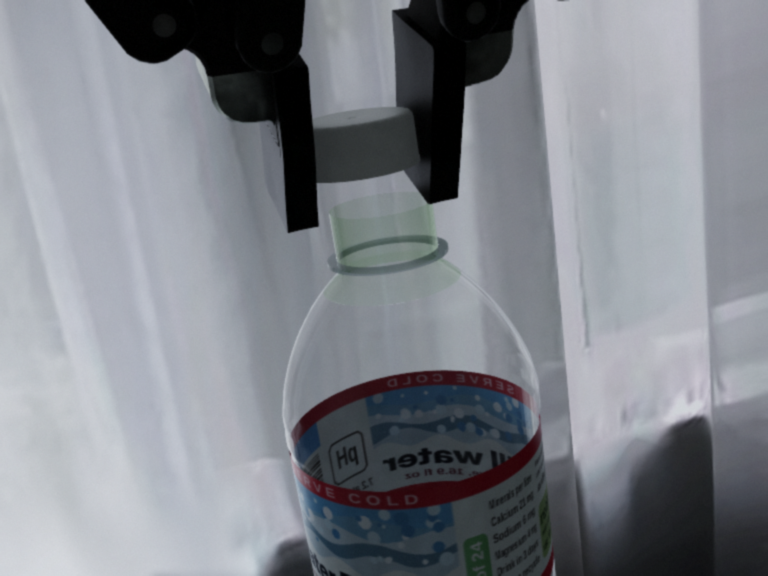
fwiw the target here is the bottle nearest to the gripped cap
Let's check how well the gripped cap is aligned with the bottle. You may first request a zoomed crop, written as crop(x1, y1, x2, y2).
crop(190, 80, 480, 370)
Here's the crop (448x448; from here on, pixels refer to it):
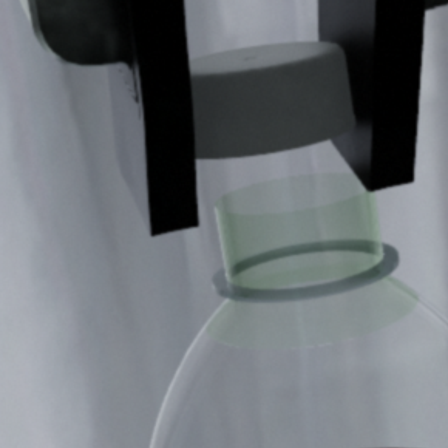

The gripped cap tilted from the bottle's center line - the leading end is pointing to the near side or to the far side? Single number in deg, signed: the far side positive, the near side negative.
1

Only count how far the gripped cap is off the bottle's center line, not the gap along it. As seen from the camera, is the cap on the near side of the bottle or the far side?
near

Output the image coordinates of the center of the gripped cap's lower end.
(261, 135)

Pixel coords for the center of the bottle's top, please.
(304, 263)

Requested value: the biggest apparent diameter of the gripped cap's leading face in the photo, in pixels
190

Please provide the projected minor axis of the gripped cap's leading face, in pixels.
36

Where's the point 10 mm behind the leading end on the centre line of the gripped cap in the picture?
(251, 66)

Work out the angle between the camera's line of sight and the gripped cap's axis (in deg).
79

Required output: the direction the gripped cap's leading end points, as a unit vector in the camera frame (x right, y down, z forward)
[0.14, 0.94, 0.32]

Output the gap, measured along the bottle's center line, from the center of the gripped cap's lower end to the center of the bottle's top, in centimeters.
2.0

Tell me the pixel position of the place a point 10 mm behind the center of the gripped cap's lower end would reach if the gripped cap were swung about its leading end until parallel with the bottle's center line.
(251, 66)

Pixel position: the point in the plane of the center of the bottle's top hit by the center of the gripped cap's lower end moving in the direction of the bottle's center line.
(282, 269)
